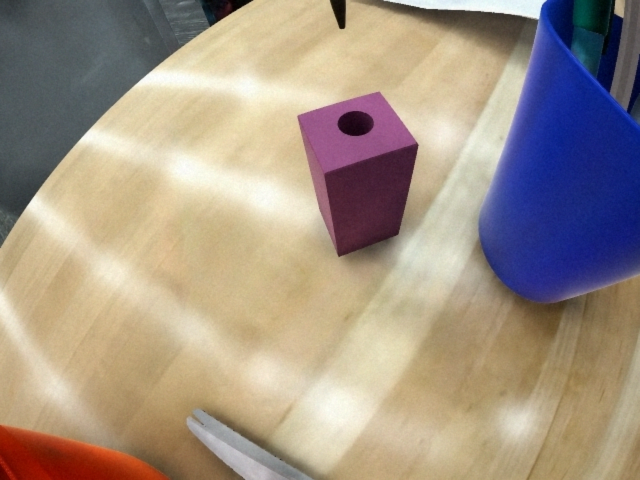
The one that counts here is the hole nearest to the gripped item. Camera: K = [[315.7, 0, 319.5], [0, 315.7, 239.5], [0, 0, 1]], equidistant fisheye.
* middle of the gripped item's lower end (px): (342, 27)
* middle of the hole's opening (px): (355, 123)
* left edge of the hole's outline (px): (337, 123)
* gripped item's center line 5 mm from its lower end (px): (339, 11)
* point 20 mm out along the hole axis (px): (352, 65)
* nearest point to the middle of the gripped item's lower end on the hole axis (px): (351, 47)
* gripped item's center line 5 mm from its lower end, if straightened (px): (340, 10)
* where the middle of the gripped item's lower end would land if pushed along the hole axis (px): (348, 99)

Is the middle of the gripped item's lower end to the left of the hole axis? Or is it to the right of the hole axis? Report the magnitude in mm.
left, 2 mm

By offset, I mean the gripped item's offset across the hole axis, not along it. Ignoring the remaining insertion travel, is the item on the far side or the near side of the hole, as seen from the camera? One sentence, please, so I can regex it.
It is on the far side.

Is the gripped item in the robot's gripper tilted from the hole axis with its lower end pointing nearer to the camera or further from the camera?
further

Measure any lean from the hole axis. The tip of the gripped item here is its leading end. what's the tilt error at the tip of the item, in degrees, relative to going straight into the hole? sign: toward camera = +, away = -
-6°
